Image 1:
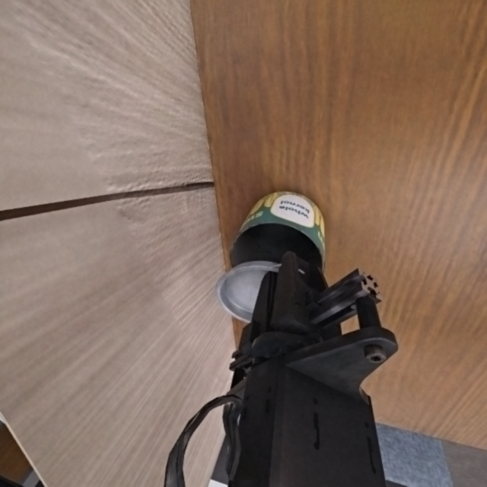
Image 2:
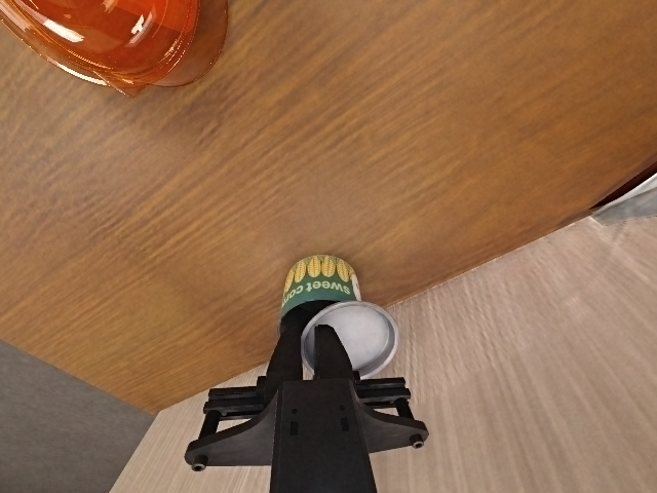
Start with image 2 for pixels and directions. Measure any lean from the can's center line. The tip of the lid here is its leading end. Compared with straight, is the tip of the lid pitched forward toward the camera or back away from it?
The tip is pitched back away from the camera.

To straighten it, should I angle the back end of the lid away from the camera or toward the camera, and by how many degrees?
Away from the camera, 9 degrees

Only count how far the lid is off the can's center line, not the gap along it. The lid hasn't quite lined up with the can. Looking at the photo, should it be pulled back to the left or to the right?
It should be pulled back to the left.

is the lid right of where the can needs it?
yes

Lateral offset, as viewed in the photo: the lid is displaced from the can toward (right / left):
Right

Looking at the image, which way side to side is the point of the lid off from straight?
Left

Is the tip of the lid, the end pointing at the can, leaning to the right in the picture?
No

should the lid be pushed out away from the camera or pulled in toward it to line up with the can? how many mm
pushed out away from the camera, 3 mm
